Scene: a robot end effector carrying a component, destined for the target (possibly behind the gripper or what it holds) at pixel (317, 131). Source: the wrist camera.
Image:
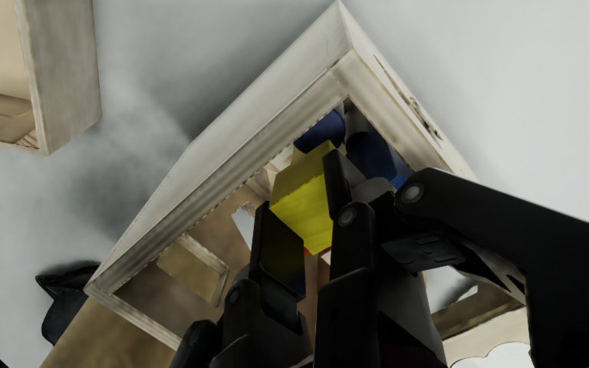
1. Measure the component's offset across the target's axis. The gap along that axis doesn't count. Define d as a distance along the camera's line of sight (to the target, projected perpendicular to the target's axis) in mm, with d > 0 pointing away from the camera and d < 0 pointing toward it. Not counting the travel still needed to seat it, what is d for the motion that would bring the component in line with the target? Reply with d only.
-10.1

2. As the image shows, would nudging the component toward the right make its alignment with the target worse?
Yes

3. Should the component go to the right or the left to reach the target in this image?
The left

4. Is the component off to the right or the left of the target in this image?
The right
